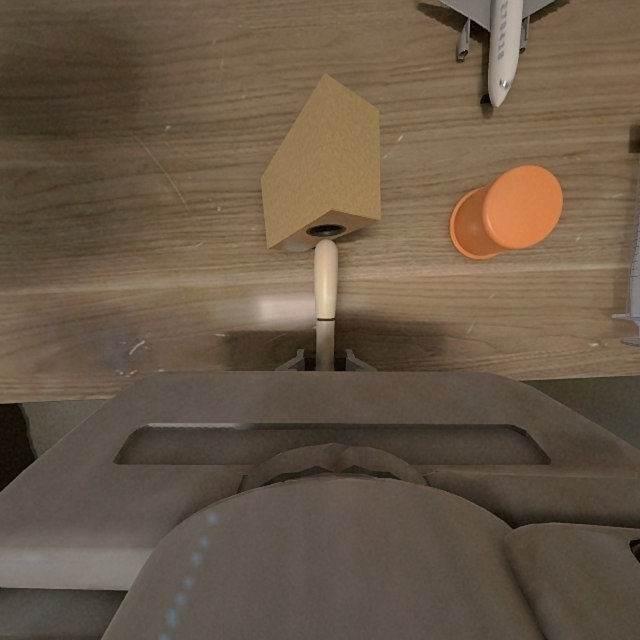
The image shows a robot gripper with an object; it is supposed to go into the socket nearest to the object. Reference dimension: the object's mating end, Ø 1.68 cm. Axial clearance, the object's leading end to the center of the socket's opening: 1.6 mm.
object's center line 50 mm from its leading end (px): (325, 311)
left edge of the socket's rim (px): (309, 232)
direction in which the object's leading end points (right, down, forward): [0.01, -0.99, -0.17]
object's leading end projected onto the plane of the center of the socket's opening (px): (326, 237)
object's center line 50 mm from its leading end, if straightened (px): (330, 311)
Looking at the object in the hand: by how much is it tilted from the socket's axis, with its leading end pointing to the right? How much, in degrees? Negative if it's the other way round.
3.9
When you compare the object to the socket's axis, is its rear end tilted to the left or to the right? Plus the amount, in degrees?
left, 3.9 deg
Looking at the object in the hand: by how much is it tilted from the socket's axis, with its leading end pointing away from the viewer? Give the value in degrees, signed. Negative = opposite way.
-1.3
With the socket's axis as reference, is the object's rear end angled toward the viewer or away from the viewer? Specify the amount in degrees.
away, 1.3 deg
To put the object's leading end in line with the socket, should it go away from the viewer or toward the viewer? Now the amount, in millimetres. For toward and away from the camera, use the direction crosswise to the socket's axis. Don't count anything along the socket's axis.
toward, 14.3 mm
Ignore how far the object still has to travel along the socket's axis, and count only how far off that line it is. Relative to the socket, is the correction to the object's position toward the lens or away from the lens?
Toward the lens
